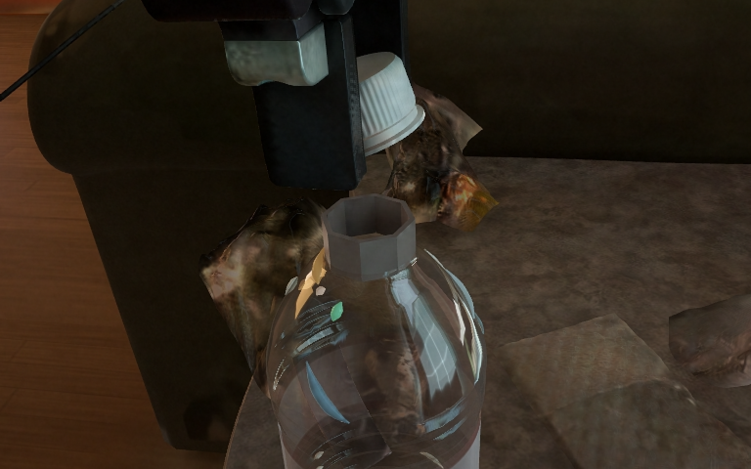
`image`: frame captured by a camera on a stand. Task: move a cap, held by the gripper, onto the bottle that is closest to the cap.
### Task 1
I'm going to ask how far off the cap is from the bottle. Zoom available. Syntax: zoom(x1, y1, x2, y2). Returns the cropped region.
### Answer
zoom(280, 60, 540, 320)
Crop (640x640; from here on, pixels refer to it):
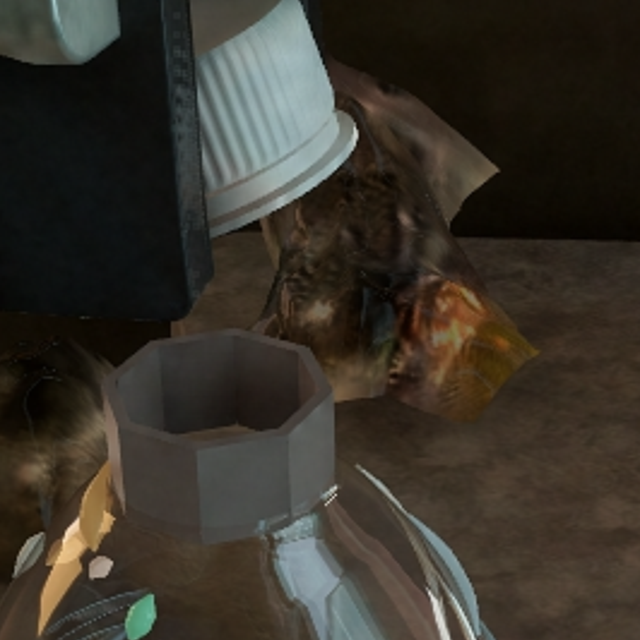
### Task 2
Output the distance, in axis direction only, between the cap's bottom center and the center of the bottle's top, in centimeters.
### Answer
2.29
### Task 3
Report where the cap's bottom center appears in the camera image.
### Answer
(209, 187)
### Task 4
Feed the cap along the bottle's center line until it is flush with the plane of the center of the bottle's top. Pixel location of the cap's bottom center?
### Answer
(221, 387)
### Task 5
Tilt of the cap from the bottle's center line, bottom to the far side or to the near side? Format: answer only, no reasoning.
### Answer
near side
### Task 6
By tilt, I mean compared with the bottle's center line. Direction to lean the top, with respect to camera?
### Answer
Toward the camera.
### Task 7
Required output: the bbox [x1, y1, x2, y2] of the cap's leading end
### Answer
[64, 117, 357, 264]
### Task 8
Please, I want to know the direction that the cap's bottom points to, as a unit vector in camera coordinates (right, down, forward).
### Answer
[0.35, 0.84, 0.42]
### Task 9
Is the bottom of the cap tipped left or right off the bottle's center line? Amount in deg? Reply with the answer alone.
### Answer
17.6° right
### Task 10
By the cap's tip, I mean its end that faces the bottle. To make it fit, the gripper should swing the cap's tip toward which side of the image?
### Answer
Left
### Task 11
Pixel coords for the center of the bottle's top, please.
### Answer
(216, 385)
